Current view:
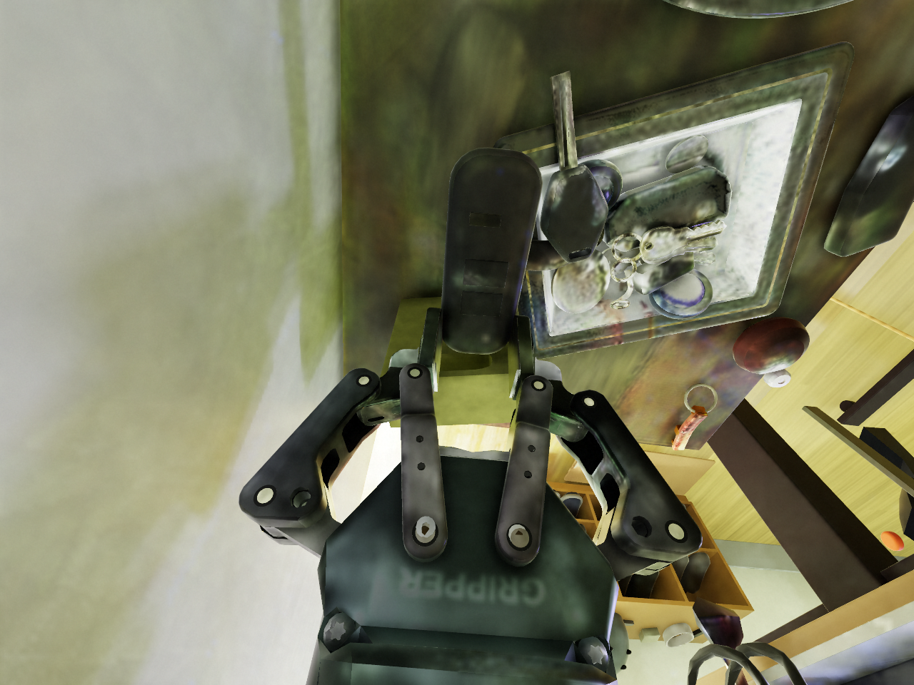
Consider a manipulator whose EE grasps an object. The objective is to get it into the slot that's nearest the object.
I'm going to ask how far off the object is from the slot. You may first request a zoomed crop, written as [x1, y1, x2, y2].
[240, 100, 570, 430]
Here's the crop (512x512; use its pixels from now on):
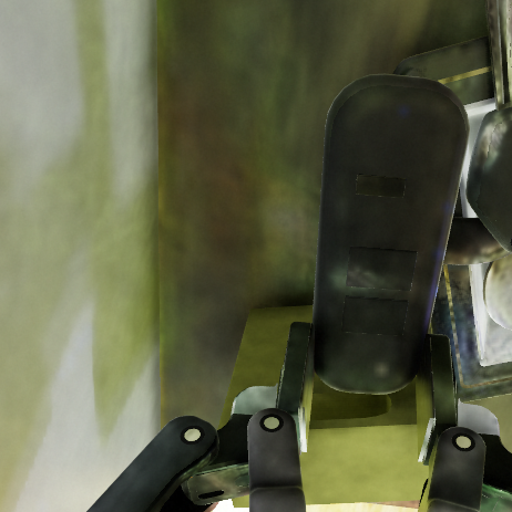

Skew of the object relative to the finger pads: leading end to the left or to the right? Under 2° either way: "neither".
neither

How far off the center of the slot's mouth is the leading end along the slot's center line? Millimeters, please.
7.3 mm

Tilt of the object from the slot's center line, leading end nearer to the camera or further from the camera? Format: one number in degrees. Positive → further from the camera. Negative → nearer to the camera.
+2

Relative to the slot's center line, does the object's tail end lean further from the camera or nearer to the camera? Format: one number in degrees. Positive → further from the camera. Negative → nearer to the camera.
-2

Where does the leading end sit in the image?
[361, 388]

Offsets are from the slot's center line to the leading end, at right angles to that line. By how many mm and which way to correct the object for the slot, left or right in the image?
9.0 mm left

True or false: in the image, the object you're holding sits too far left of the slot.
False

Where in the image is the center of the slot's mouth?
[336, 405]

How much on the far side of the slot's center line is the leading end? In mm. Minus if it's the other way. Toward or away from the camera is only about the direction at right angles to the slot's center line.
-0.9

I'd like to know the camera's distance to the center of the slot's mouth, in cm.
19.3 cm

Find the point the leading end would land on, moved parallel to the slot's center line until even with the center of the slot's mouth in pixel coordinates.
[362, 405]

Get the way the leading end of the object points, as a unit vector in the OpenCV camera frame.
[-0.08, 0.80, 0.59]

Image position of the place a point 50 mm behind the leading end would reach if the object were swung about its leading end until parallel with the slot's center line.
[355, 247]

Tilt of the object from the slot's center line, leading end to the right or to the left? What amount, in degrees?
Left, 8°
